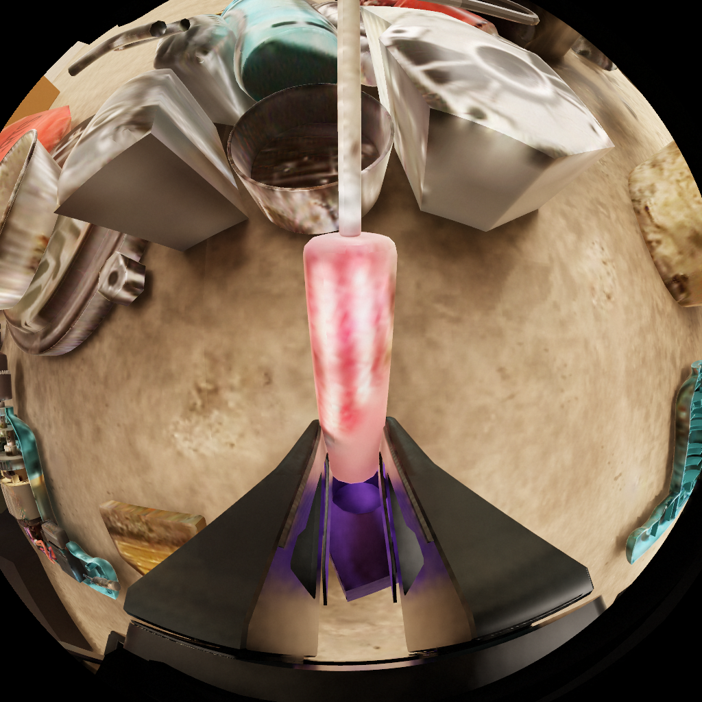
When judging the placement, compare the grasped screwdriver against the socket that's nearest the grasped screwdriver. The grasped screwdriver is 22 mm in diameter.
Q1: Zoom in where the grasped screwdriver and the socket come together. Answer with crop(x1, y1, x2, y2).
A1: crop(140, 280, 490, 630)
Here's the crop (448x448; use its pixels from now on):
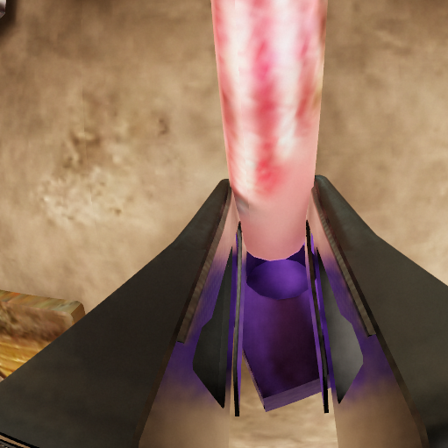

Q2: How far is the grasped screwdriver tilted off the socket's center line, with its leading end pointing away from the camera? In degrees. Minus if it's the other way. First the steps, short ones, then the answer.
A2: Leading end at [272, 235]
50 mm back along its center line: [271, 101]
If it were straight, that would be at [267, 92]
The difference has a component of 8.3 px closer to the camera
At about 2.16 px/mm, that's 8.3 / 2.16 = 3.8 mm
Its rear end leans asin(3.8 / 50) = 4° that way, so its leading end points farther from the camera
Answer: 4

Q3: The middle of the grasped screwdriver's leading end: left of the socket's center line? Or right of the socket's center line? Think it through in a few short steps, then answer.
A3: Leading end at [272, 235], socket at [280, 267]
Gap along the axis ≈ 18.3 mm
Pushed straight in, it lands at [273, 267]
Its miss has a component of 6.7 px left
Scale that way ≈ 2.92 px/mm
Offset = 6.7 / 2.92 = 2.3 mm
Answer: left

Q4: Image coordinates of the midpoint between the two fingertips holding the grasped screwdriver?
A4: [270, 196]

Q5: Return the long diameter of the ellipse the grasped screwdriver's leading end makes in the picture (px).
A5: 66 px

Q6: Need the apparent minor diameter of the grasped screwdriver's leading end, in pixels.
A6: 52 px

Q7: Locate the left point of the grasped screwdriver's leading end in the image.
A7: [239, 235]

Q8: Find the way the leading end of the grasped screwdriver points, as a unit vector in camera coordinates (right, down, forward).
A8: [0.01, 0.84, 0.54]

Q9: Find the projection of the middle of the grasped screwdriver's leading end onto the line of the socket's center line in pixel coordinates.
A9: [280, 234]
